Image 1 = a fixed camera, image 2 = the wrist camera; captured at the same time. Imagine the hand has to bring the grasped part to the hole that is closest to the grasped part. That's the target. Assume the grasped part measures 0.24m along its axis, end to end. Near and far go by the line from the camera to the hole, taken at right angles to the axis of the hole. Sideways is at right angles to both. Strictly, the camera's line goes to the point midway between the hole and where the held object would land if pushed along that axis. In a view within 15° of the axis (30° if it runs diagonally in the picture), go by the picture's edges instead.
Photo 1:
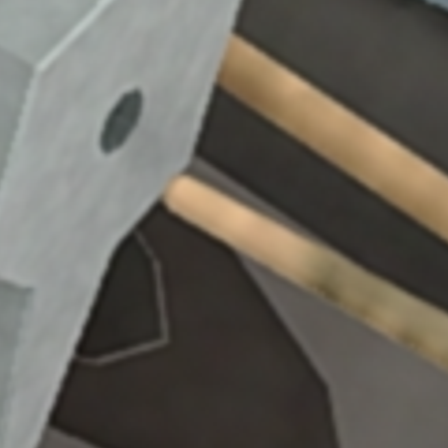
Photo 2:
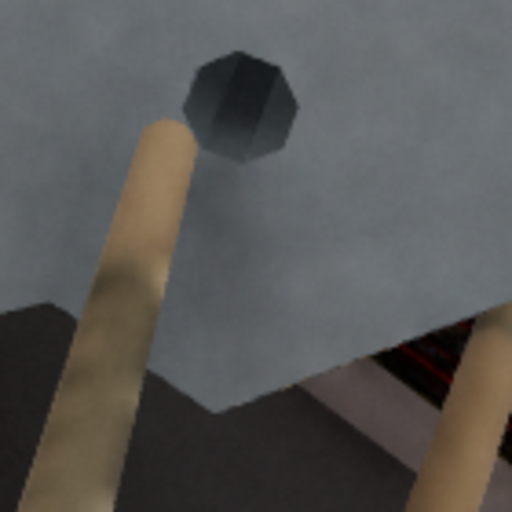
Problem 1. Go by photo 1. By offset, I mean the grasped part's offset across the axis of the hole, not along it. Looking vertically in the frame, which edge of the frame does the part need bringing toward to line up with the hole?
The top edge
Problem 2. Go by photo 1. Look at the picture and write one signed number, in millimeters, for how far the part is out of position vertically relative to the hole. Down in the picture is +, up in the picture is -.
+2.8 mm
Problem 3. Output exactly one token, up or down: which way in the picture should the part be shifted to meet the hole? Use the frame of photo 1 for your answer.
up
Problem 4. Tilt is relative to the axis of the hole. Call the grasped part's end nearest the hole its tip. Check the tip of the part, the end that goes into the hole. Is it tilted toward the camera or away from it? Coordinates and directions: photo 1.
Toward the camera
